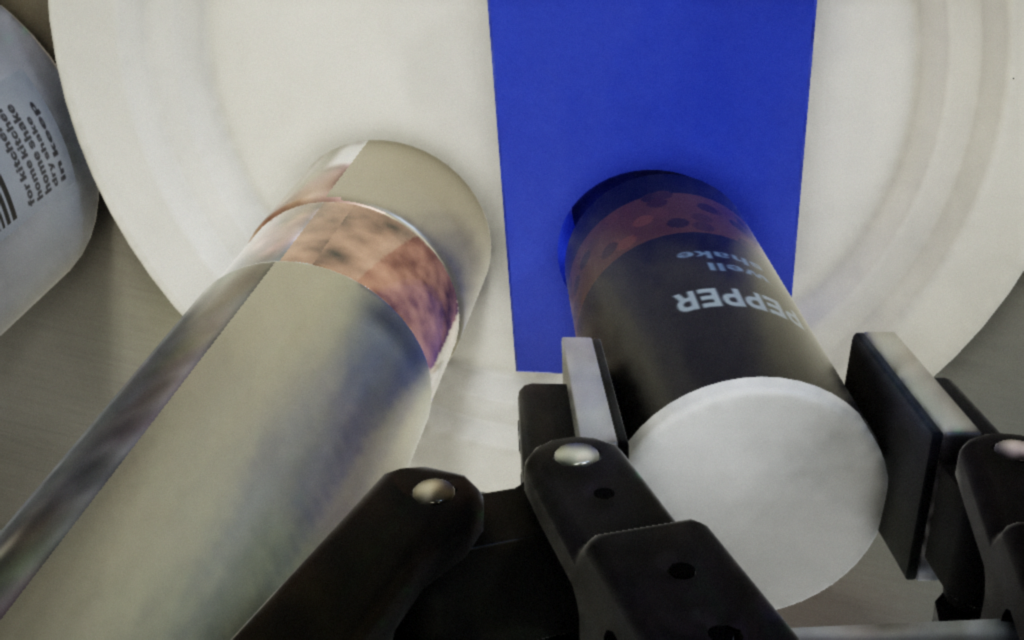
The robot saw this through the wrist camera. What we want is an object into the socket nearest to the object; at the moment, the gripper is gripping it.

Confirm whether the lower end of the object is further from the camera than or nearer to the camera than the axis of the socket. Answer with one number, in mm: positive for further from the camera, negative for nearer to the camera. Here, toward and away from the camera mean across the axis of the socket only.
-3.5
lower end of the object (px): x=657, y=261
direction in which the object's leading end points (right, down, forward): [-0.03, -0.45, 0.89]
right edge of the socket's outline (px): x=749, y=270
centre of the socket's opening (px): x=652, y=257
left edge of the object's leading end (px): x=564, y=256
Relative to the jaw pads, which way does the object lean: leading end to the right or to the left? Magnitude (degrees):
0°
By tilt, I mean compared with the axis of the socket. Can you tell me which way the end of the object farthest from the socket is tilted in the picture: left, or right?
Right
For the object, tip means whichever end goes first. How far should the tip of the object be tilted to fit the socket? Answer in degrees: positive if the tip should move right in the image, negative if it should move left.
+12°
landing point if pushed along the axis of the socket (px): x=660, y=244
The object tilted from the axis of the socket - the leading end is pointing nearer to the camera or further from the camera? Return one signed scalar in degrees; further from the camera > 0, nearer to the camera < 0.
7
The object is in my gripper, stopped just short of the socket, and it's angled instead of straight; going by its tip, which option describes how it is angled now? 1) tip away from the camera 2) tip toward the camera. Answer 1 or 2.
1
